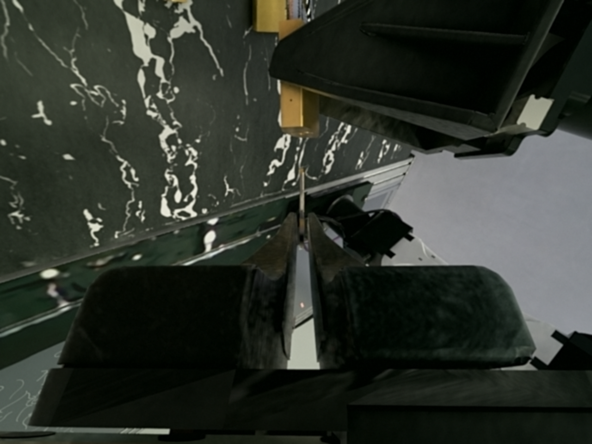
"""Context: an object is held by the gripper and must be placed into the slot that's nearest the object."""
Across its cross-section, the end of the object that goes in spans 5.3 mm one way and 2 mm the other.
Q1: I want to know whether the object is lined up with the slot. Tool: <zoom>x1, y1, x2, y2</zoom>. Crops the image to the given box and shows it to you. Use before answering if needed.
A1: <zoom>220, 120, 360, 260</zoom>
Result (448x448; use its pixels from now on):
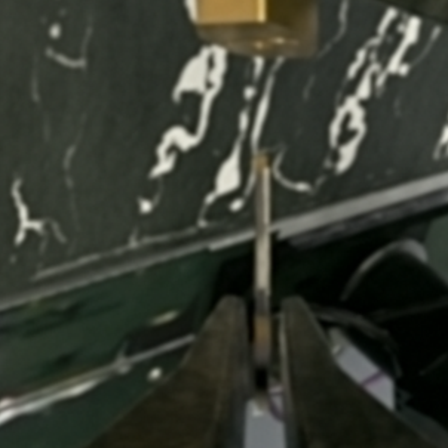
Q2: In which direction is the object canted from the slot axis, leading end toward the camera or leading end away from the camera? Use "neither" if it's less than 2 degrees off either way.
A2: neither
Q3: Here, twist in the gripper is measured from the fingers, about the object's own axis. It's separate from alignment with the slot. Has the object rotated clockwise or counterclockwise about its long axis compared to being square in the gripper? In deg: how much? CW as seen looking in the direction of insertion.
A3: Counterclockwise, 2 degrees
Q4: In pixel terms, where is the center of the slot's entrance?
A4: (262, 45)
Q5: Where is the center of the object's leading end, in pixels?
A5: (260, 156)
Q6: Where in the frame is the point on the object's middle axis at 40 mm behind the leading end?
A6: (262, 399)
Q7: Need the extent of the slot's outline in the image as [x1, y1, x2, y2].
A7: [250, 42, 273, 47]
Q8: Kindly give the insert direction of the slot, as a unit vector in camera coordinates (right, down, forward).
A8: [-0.02, -0.98, -0.21]
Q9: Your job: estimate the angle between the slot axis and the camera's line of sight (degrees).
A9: 84 degrees
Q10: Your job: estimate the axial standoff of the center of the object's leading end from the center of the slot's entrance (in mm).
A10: 16.7 mm
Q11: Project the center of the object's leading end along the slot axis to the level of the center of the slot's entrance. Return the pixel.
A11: (259, 45)
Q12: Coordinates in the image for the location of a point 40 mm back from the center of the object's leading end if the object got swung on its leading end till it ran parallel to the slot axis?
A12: (263, 399)
